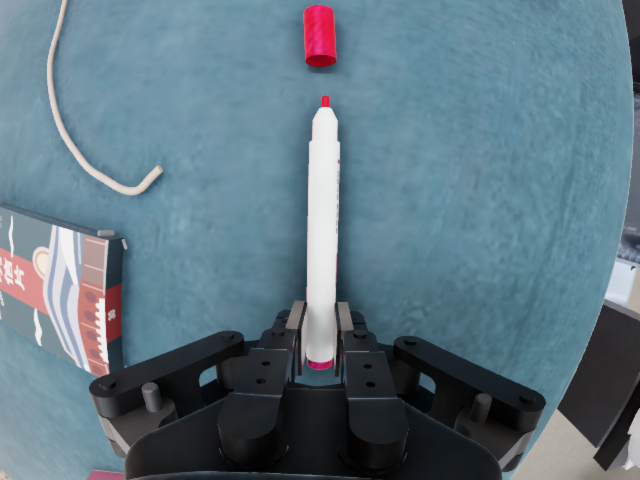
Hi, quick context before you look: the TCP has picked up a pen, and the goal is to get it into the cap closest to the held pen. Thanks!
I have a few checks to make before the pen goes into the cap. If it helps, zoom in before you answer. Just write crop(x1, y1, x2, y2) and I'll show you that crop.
crop(260, 10, 410, 160)
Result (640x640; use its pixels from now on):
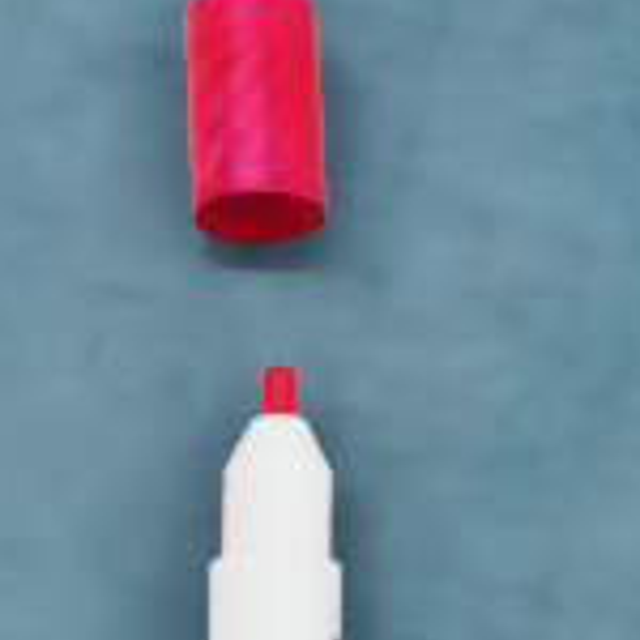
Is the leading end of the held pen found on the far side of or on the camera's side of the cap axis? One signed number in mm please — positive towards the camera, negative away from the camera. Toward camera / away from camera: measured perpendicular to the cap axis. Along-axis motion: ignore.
0.2
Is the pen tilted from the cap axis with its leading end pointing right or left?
Right
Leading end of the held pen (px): (280, 365)
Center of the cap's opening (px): (260, 218)
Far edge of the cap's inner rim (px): (261, 241)
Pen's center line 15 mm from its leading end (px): (277, 488)
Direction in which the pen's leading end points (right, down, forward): [0.02, -0.99, -0.11]
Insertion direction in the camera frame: [-0.04, -0.99, -0.14]
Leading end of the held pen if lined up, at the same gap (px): (266, 366)
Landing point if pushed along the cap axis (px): (273, 217)
